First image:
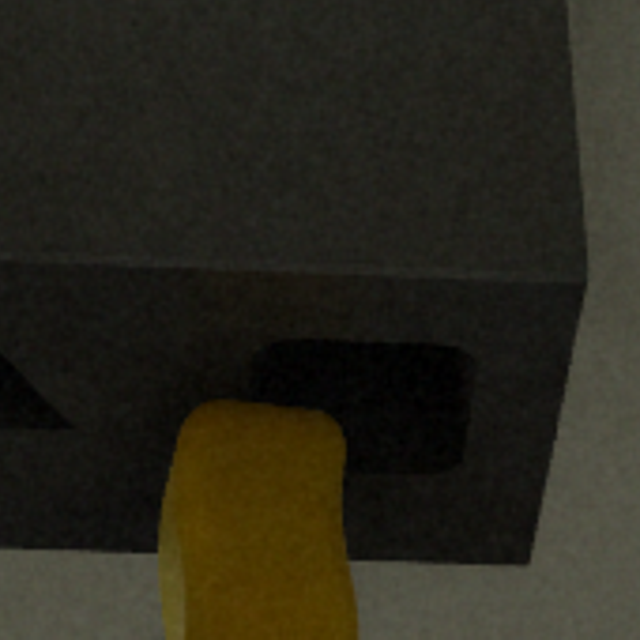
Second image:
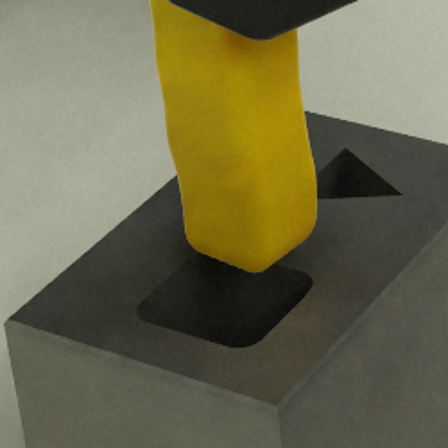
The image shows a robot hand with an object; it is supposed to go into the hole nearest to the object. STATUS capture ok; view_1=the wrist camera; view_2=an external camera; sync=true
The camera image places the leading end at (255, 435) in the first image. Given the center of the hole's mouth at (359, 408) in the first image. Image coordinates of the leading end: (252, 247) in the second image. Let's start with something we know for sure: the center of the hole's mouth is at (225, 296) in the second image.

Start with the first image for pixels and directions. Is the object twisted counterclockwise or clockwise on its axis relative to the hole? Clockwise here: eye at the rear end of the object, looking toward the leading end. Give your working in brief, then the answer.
Across its leading end, its midline runs from (180, 428) to (330, 442)
Matched to the hole, that would run from (180, 433) to (331, 437)
So it's rolled about 7° clockwise
Answer: clockwise
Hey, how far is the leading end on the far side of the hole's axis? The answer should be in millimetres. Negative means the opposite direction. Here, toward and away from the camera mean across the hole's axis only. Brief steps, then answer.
The first image: leading end at (255, 435), hole at (359, 408)
The second image: leading end at (252, 247), hole at (225, 296)
Let g be the gap along the axis, d the offset away from the first image's camera, and s the offset to the right in the first image
s ≈ -7.2 mm
In the first image it looks 1.8 mm out along the axis: 0.83 g + 0.56 d + 0.01 s = 1.8
In the second image it looks 3.6 mm across the axis (right is positive): -0.83 d - 0.56 s = 3.6
Solving: g = 1.9 mm, d = 0.5 mm
Answer: 0.5
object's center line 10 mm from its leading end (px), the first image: (253, 565)
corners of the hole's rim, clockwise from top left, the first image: (253, 336), (481, 345), (460, 476), (244, 468)
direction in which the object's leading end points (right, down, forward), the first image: [-0.02, -0.67, 0.74]
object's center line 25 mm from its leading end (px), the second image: (229, 51)
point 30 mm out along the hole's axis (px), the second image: (199, 55)
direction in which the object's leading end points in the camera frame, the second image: [0.08, 0.85, 0.52]
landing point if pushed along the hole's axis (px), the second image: (254, 261)
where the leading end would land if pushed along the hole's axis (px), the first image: (256, 411)
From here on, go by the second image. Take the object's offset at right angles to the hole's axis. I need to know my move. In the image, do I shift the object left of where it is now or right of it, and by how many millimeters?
Left of it, 3.6 mm
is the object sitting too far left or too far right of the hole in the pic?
too far right
